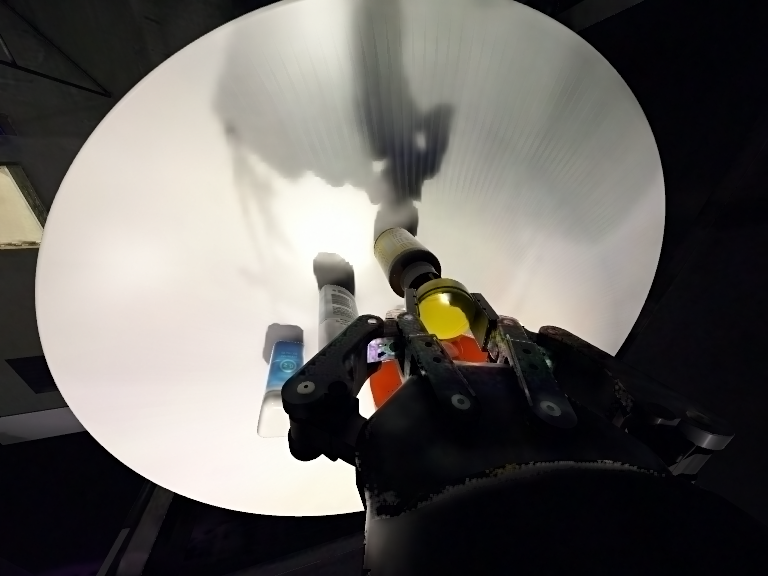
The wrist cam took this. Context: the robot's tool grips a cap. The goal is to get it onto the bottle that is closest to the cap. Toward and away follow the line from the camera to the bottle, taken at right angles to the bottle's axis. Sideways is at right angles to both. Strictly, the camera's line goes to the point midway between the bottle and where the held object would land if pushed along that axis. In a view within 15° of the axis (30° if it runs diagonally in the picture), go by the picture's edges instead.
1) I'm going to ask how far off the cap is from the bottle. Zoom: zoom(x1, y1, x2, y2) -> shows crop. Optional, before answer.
zoom(370, 220, 490, 340)
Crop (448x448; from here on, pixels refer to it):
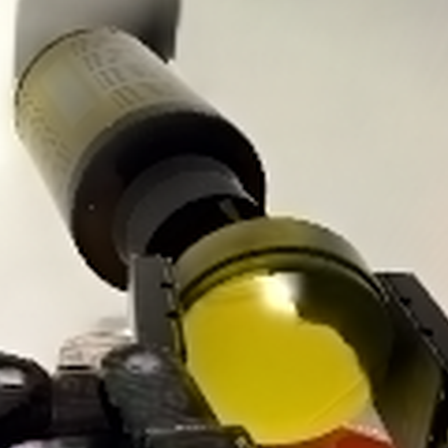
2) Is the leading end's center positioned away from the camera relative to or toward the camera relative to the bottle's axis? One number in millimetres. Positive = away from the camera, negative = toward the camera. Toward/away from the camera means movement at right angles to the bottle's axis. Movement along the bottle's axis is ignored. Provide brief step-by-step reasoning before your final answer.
Leading end at (264, 312), bottle at (209, 258)
Gap along the axis ≈ 34.2 mm
Pushed straight on, it lands at (198, 229)
Its miss has a component of 30.5 px toward the camera
Scale that way ≈ 3.75 px/mm
Offset = 30.5 / 3.75 = 8.1 mm
=> -8.1
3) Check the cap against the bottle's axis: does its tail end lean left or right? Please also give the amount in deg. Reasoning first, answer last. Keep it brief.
Leading end at (264, 312)
10 mm back along its center line: (273, 344)
If it were straight, that would be at (289, 342)
The difference has a component of 13.4 px left
At about 5.81 px/mm, that's 13.4 / 5.81 = 2.3 mm
Its tail end leans asin(2.3 / 10) = 13° that way, so its leading end points right
=> Left, 13°
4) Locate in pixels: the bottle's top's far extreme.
(244, 302)
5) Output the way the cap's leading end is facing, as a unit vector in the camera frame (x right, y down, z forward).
[0.04, -0.51, 0.86]
